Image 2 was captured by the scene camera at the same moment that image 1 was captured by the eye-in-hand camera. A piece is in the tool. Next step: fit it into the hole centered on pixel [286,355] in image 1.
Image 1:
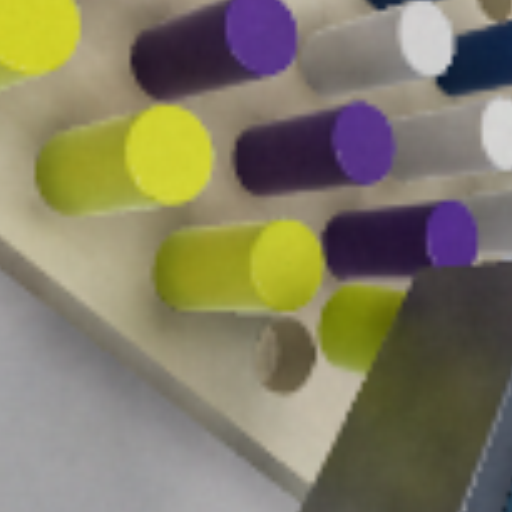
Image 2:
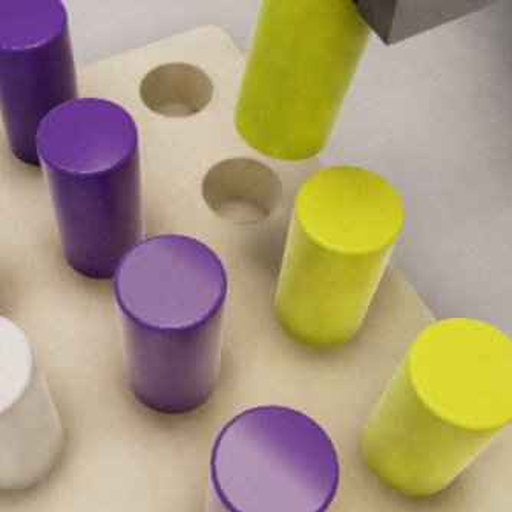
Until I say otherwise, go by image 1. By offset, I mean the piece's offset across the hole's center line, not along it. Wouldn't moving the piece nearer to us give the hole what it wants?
No
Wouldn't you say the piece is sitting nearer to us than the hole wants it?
Yes
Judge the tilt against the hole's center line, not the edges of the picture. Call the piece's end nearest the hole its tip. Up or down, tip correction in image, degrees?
Down 7°
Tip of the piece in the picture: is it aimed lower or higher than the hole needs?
higher
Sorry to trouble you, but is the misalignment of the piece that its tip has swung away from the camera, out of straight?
Yes
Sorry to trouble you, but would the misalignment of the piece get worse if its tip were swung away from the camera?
Yes
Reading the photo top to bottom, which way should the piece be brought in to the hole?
Toward the bottom
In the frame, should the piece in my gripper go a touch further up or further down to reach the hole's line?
down
